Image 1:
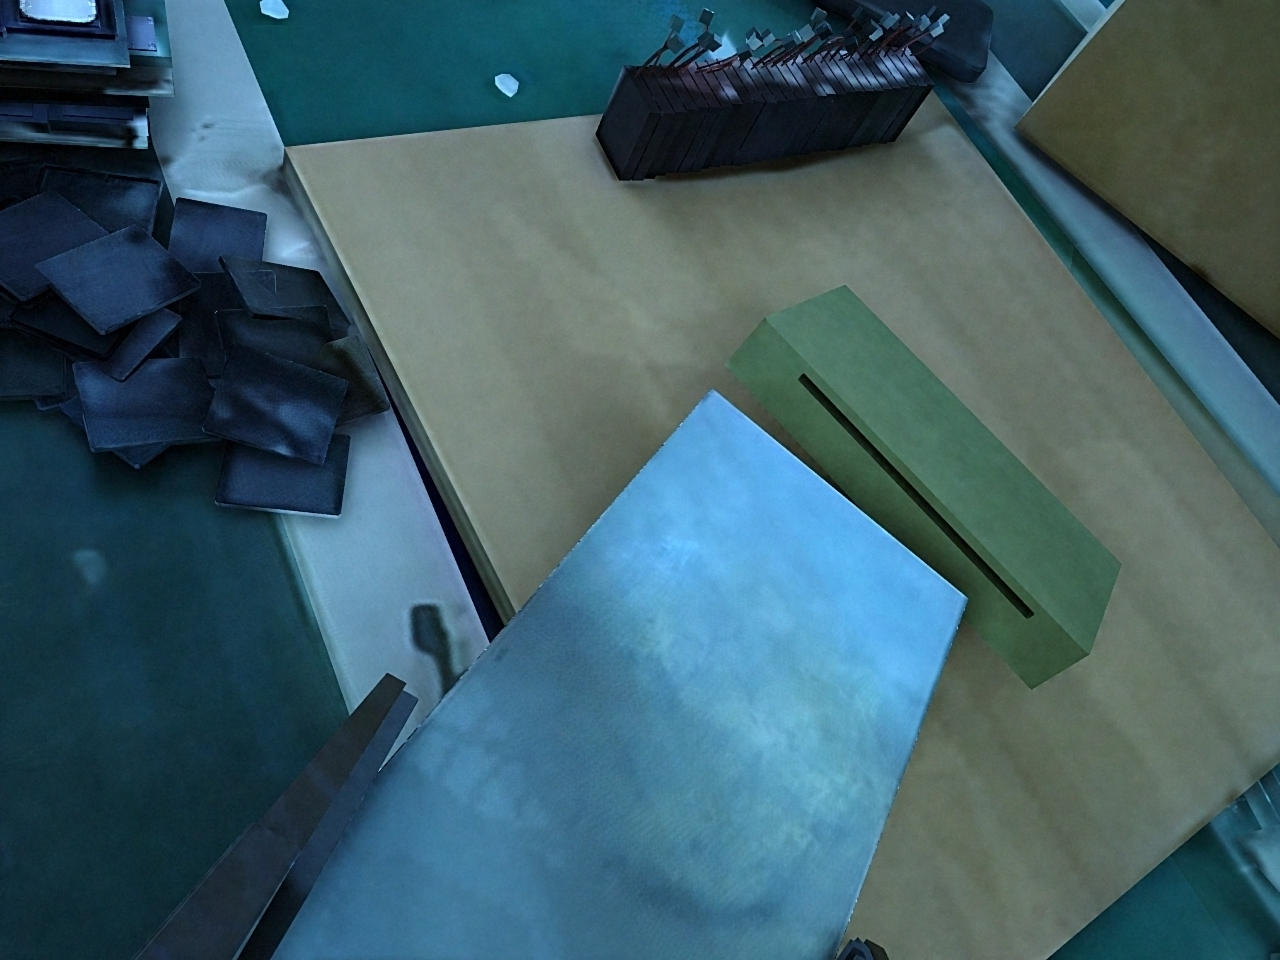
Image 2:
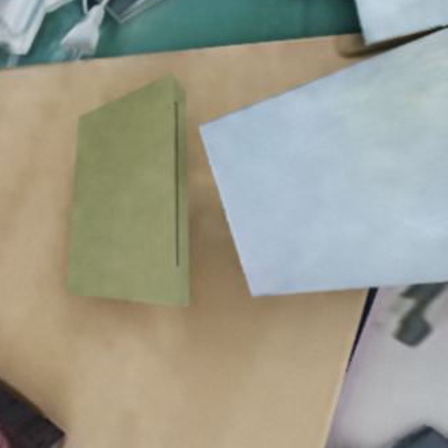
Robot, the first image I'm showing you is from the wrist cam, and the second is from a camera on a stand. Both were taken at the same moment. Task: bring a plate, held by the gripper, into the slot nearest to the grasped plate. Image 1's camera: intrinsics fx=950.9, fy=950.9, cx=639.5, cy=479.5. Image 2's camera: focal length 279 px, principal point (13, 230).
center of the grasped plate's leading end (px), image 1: (838, 494)
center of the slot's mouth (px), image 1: (912, 493)
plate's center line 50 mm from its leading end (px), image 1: (758, 631)
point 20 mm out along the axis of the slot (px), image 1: (885, 521)
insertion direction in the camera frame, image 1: [0.53, -0.31, 0.79]
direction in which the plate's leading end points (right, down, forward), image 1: [0.47, -0.55, 0.69]
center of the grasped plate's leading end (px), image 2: (221, 202)
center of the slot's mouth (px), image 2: (177, 179)
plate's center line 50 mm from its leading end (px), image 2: (408, 157)
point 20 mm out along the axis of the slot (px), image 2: (230, 168)
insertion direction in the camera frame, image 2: [-0.65, 0.08, 0.76]
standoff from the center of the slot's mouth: 15 mm
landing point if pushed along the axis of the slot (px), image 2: (182, 207)
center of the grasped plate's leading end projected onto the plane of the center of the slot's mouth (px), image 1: (860, 474)

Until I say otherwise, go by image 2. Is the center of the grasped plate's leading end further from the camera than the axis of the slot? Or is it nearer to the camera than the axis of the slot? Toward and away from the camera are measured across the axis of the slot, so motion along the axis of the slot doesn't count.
further

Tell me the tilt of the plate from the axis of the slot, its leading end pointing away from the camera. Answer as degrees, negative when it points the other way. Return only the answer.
-14

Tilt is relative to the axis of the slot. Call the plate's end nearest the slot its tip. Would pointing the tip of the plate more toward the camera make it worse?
Yes

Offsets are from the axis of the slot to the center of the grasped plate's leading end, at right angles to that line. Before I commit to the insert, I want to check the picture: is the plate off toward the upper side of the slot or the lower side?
It's off toward the lower side in the picture.

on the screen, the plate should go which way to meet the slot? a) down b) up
b

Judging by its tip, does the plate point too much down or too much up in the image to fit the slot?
down

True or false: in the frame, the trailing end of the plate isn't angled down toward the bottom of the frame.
True

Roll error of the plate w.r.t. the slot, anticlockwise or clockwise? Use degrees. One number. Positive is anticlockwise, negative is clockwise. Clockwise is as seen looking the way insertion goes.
1

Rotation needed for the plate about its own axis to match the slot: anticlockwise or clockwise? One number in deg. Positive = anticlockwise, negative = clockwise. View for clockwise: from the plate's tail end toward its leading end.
-1
